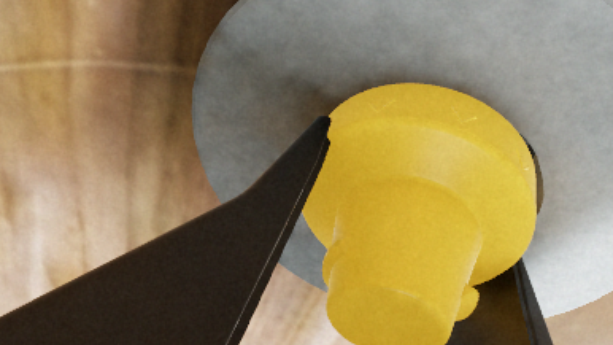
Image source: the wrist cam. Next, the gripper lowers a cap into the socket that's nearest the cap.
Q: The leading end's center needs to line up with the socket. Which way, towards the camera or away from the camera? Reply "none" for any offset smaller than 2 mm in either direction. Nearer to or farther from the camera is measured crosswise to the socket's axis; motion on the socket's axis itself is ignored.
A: away
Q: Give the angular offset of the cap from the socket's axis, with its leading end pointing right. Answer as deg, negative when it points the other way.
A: 1
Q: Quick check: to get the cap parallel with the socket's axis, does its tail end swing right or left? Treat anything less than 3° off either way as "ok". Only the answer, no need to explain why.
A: ok
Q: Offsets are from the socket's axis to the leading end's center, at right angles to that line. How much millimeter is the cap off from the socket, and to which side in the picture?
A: 1 mm to the left
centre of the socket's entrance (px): (425, 187)
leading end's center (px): (421, 177)
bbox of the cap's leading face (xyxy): [314, 83, 535, 251]
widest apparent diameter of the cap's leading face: 224 px
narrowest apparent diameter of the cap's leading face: 164 px
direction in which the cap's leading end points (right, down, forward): [0.19, -0.63, 0.75]
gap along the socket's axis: 2 mm
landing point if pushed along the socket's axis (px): (422, 171)
